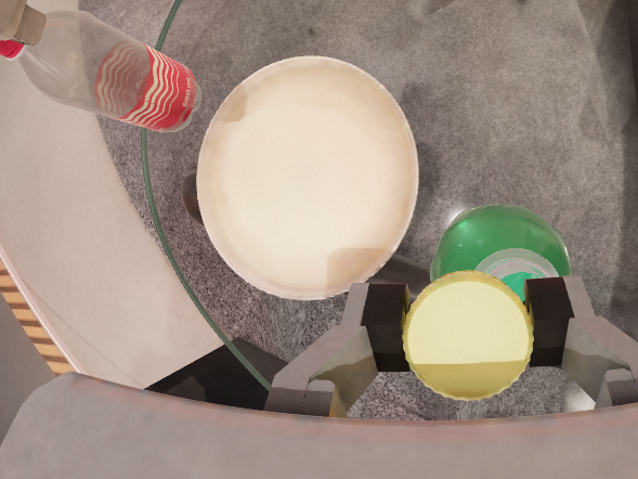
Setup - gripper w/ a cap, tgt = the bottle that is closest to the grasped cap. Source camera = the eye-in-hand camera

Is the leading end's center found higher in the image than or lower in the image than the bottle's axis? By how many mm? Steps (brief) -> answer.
Leading end at (467, 327), bottle at (521, 307)
Gap along the axis ≈ 14.5 mm
Pushed straight on, it lands at (467, 315)
Its miss has a component of 6.8 px down in the image
Scale that way ≈ 3.23 px/mm
Offset = 6.8 / 3.23 = 2.1 mm
Final answer: lower, 2.1 mm

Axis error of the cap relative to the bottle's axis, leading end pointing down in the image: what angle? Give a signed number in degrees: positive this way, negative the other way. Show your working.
Leading end at (467, 327)
10 mm back along its center line: (468, 333)
If it were straight, that would be at (468, 338)
The difference has a component of 4.2 px up in the image
At about 3.86 px/mm, that's 4.2 / 3.86 = 1.1 mm
Its rear end leans asin(1.1 / 10) = 6° that way, so its leading end points down in the image
Final answer: 6
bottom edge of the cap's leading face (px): (468, 383)
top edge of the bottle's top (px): (522, 265)
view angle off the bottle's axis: 15 deg
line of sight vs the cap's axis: 9 deg
